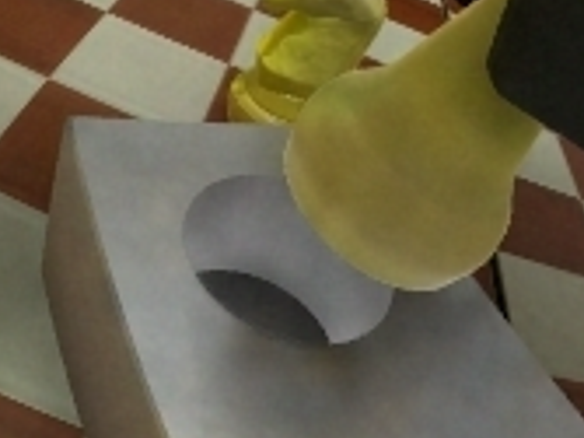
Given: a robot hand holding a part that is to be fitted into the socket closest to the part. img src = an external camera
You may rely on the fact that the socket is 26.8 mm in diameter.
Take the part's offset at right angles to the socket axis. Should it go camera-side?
Yes.

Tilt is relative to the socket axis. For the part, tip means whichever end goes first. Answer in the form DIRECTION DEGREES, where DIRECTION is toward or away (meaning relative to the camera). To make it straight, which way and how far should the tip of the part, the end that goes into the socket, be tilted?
away 4

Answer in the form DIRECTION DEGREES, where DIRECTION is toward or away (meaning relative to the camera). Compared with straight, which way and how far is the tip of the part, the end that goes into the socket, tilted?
toward 4

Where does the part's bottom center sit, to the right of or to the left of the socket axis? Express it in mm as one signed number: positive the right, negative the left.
5.8

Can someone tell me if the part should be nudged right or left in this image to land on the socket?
It should be nudged left.

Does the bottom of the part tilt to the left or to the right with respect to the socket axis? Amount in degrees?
left, 11 degrees

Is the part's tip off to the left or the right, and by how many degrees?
The left, 11°
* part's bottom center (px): (375, 203)
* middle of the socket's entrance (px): (291, 252)
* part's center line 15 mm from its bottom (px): (461, 110)
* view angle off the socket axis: 47 degrees
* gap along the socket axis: 11.5 mm
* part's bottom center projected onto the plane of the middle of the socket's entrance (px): (337, 268)
